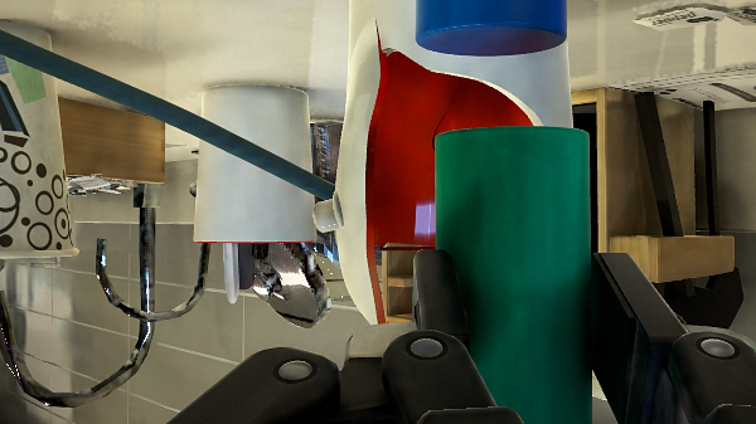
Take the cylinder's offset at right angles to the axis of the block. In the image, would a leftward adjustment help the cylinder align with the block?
Yes
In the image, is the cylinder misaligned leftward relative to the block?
No
